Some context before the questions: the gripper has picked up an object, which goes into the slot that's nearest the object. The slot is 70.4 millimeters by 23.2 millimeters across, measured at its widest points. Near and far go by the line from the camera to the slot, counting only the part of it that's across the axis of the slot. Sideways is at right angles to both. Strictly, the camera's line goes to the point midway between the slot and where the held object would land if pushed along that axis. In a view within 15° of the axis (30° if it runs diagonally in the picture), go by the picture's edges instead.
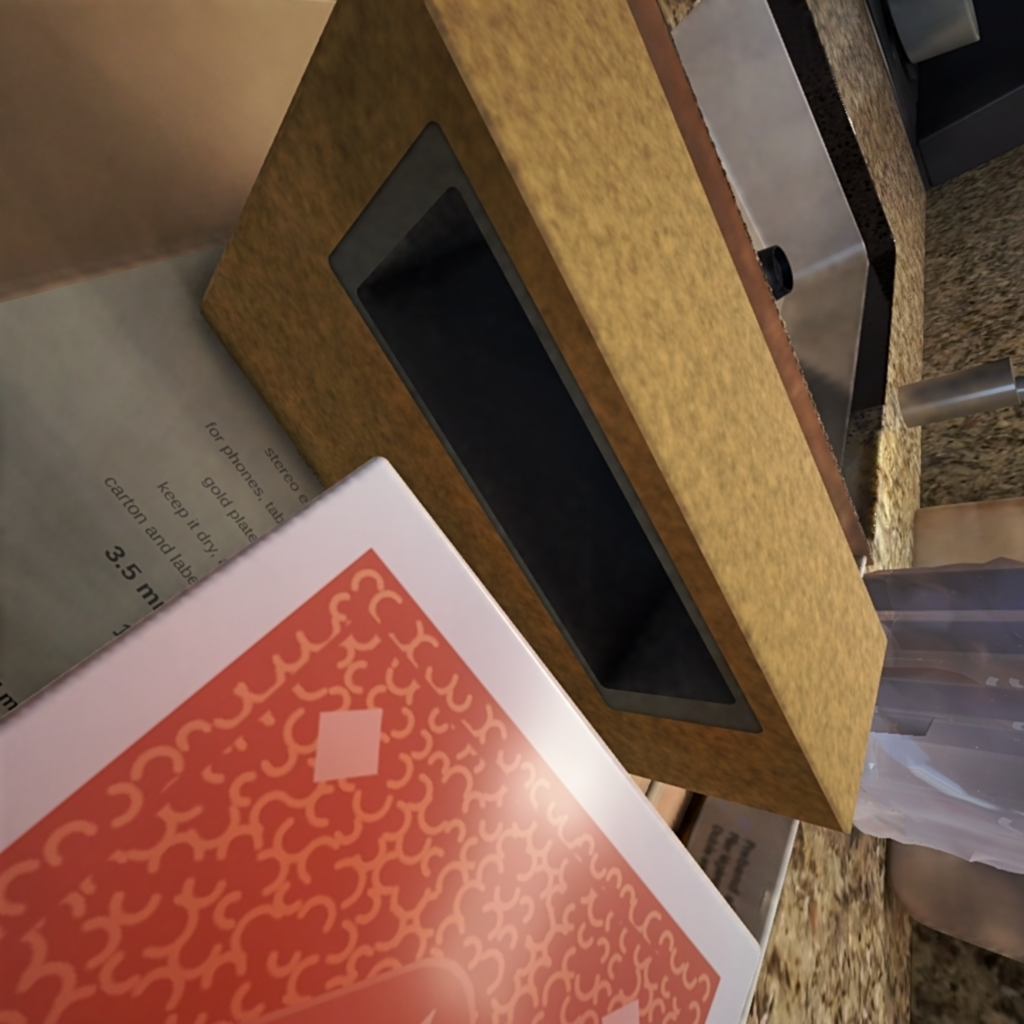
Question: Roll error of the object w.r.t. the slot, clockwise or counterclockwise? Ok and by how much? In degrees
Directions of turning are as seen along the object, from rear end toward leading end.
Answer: Counterclockwise, 5°

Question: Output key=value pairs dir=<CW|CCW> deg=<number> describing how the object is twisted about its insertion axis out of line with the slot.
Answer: dir=CCW deg=5

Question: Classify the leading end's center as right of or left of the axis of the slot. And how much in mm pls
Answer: Right, 15.7 mm

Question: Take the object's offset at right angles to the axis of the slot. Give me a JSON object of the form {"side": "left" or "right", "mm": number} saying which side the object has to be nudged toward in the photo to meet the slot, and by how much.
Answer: {"side": "left", "mm": 15.7}

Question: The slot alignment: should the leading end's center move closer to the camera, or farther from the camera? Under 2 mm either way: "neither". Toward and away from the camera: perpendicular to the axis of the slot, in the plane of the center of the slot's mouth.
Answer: Closer

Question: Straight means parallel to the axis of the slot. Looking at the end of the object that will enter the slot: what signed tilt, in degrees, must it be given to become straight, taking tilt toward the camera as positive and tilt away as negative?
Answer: -4°

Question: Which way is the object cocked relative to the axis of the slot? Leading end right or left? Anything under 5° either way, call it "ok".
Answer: ok

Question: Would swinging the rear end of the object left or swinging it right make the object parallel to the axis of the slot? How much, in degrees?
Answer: Right, 1°

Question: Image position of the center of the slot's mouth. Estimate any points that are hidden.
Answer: (549, 501)

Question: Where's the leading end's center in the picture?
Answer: (543, 721)

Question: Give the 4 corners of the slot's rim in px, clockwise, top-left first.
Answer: (456, 179), (738, 705), (602, 688), (354, 291)

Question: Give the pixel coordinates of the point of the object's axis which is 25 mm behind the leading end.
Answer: (370, 967)

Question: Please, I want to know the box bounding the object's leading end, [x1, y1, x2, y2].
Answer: [322, 448, 766, 948]

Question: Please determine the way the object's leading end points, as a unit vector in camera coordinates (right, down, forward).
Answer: [0.60, -0.58, 0.55]

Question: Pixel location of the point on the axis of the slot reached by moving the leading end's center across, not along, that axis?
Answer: (442, 610)

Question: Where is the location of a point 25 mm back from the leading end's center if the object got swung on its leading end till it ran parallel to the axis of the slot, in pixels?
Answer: (374, 973)

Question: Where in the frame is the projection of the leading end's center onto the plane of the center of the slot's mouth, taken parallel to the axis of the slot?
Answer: (629, 593)
